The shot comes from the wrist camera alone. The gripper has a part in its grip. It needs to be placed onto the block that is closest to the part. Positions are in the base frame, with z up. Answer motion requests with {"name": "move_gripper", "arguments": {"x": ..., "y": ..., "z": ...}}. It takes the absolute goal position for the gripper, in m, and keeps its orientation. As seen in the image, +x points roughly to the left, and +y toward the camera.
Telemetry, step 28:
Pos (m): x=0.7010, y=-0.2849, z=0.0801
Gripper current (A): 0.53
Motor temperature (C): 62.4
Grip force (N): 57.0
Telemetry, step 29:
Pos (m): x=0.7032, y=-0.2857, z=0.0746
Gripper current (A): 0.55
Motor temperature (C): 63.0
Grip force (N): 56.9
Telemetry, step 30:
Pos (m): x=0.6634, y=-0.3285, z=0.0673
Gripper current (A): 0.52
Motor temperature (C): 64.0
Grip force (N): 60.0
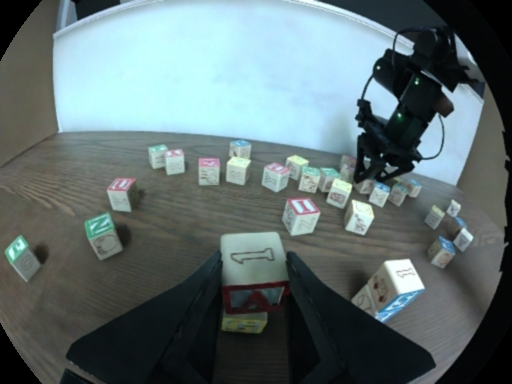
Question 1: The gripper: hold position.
{"name": "move_gripper", "arguments": {"x": 0.6634, "y": -0.3285, "z": 0.0673}}
